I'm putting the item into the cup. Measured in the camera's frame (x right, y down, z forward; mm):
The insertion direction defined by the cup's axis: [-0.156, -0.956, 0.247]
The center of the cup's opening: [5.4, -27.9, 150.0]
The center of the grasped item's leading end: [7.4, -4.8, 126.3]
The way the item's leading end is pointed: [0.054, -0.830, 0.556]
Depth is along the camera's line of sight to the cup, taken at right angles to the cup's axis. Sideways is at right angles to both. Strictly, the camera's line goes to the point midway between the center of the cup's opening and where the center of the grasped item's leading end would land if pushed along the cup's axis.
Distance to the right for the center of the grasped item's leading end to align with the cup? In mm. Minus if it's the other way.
0.5

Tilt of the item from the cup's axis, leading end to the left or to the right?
right

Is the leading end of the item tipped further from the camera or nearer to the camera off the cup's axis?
further

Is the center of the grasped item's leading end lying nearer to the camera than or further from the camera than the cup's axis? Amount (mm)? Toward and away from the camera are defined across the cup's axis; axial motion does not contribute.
nearer, 17.3 mm
